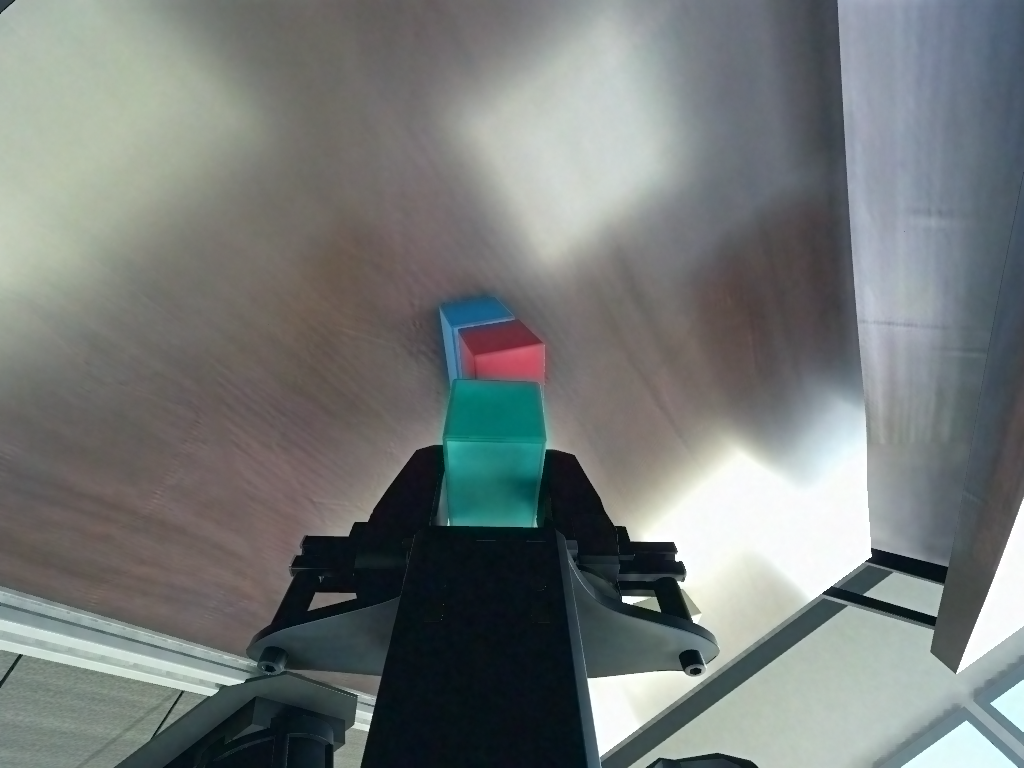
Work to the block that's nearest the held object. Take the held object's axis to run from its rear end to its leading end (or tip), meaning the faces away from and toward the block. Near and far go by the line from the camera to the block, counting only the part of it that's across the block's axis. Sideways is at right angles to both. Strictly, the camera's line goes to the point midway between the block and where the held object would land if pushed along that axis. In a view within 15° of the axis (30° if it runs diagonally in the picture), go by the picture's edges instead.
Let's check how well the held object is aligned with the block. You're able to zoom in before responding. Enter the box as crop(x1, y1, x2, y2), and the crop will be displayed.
crop(370, 270, 650, 550)
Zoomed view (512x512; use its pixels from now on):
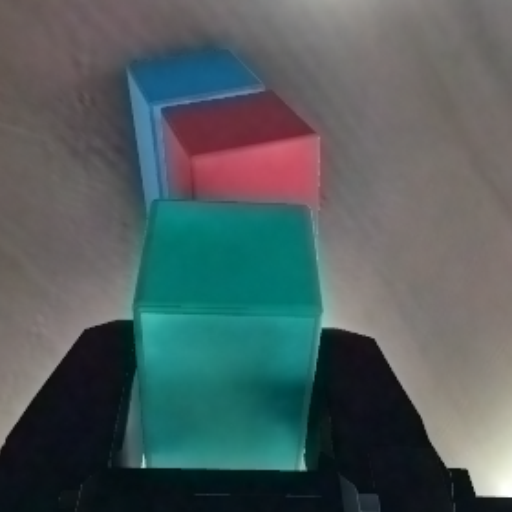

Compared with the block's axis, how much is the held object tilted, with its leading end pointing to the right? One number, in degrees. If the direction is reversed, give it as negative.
+21

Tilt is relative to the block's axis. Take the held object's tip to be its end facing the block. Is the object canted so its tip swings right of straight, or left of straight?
Right

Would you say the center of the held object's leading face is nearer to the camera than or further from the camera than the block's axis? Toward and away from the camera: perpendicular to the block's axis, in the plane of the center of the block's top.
nearer

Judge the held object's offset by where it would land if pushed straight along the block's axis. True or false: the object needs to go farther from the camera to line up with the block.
True

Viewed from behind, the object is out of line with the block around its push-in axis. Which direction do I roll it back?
Counterclockwise

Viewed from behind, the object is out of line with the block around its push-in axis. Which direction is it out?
Clockwise

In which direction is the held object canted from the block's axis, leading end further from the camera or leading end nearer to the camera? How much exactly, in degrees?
1 degree nearer

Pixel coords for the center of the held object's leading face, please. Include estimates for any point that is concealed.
(228, 312)

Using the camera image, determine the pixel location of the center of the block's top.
(261, 264)

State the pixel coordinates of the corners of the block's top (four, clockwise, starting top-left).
(190, 155), (324, 133), (317, 351), (205, 380)

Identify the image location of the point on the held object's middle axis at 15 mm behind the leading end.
(226, 370)

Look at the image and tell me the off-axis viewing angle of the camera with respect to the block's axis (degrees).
39

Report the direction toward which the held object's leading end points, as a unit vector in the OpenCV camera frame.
[-0.01, -0.63, 0.78]

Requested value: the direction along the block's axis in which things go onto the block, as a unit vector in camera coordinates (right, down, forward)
[-0.33, -0.47, 0.82]

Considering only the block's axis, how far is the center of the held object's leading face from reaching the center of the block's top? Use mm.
14.6 mm

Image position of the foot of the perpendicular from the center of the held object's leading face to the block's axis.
(284, 301)
